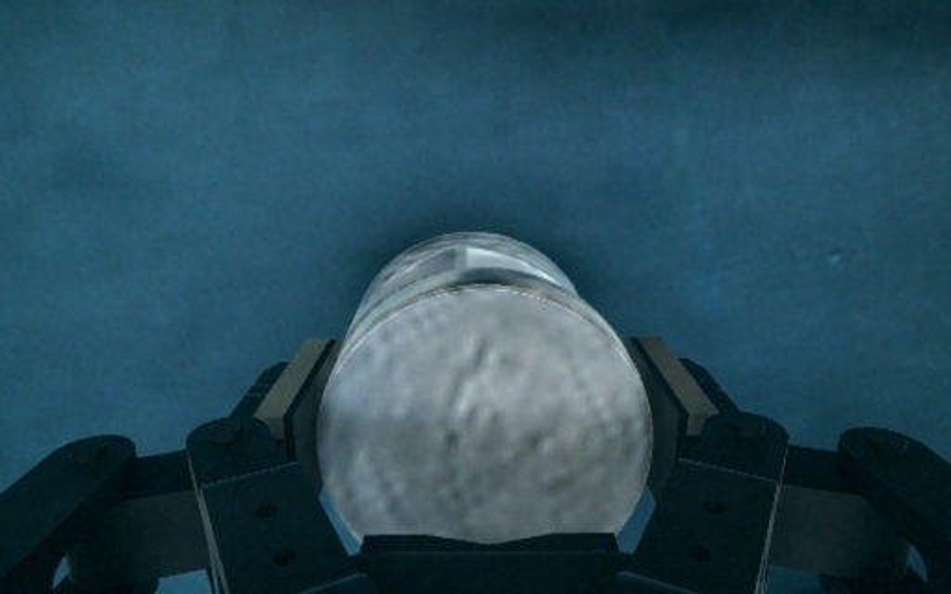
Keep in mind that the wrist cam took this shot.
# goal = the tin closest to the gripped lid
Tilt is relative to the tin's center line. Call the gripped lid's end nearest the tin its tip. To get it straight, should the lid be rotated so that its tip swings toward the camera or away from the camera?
Toward the camera
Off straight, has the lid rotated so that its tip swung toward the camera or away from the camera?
Away from the camera
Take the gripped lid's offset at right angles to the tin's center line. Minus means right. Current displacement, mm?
-2.3 mm
